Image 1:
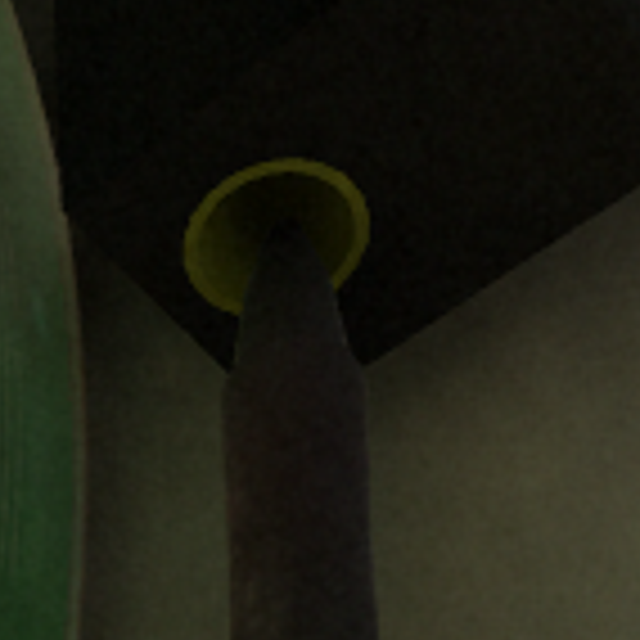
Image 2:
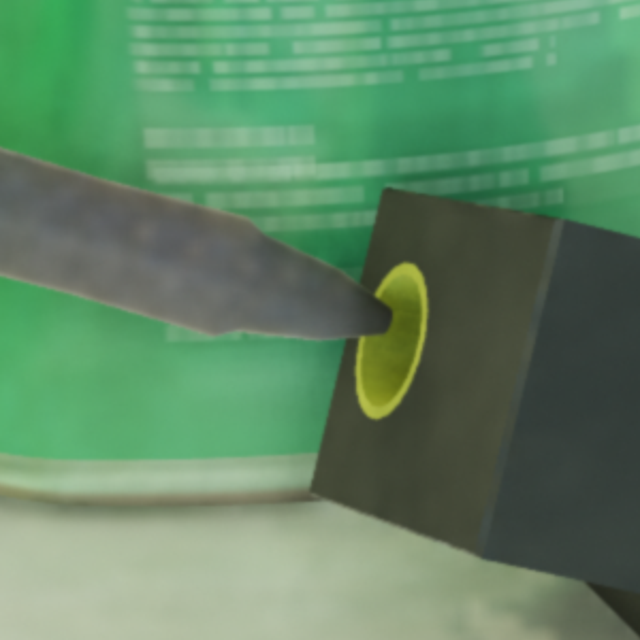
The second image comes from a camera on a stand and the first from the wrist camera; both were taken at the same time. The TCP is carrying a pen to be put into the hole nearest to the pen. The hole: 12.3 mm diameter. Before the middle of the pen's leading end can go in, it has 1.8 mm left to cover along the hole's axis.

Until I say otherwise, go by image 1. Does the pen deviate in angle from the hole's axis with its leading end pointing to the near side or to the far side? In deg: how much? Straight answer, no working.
2° to the far side

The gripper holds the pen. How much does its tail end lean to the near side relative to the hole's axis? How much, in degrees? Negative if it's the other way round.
2

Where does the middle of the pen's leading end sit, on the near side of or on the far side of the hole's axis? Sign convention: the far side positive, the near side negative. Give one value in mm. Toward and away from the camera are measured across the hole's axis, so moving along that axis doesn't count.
-2

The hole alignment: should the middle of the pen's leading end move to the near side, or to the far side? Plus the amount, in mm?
2 mm to the far side
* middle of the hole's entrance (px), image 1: (275, 241)
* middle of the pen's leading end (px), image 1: (284, 231)
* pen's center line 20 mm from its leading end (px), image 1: (294, 442)
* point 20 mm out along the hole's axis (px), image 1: (288, 455)
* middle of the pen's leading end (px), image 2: (385, 320)
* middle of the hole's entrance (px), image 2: (391, 340)
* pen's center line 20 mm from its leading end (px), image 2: (185, 264)
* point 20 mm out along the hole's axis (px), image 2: (189, 293)
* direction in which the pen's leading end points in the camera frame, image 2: [0.90, 0.25, 0.37]
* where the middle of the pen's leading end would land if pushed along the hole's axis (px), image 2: (403, 324)
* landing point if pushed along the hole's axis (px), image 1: (283, 213)

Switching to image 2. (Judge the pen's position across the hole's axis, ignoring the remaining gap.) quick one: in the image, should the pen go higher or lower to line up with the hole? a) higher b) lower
b

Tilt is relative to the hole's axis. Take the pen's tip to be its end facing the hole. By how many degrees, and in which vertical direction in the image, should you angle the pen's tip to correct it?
2° up

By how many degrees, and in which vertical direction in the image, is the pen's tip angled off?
2° down
